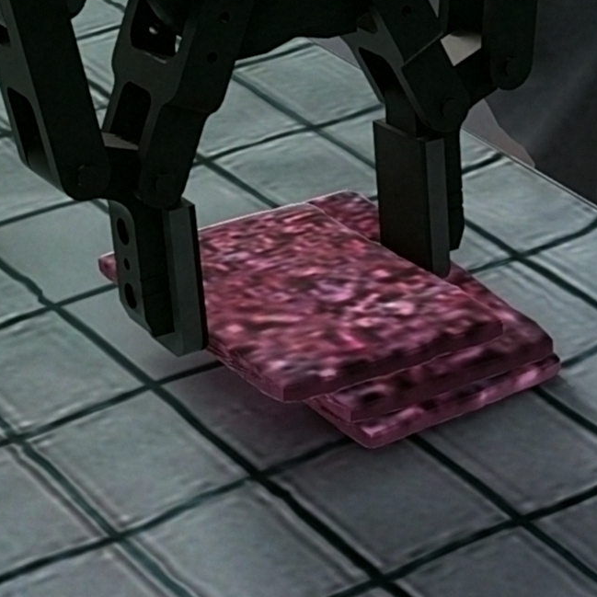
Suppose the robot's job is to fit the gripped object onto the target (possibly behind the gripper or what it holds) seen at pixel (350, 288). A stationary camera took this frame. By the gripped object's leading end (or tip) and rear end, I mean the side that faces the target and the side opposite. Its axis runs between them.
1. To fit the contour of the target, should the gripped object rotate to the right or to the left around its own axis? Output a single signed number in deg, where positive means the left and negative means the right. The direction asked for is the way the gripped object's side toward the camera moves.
-2

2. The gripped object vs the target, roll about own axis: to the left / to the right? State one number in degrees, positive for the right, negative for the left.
-2

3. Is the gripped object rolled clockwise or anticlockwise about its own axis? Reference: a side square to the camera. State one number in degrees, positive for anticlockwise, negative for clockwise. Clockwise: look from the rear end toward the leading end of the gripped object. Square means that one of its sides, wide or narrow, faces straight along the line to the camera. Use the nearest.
27

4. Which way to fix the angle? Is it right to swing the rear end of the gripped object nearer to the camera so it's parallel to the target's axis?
yes

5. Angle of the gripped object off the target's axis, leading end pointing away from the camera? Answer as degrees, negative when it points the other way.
-7

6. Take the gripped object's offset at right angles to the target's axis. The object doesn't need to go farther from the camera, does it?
Yes, it does.

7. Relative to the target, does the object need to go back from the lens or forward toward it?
Back from the lens, 21 mm.

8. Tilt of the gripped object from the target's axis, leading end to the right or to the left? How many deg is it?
right, 4°

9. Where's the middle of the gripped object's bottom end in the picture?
[294, 304]

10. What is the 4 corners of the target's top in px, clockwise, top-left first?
[154, 241], [353, 185], [562, 338], [347, 409]

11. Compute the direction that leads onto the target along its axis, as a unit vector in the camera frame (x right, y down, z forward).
[0.01, 0.85, 0.52]

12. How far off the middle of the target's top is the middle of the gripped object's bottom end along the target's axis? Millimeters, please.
8 mm

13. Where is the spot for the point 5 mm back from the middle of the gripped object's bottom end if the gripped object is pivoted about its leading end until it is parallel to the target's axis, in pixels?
[293, 286]

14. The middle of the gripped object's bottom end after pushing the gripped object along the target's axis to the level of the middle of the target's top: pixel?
[294, 331]
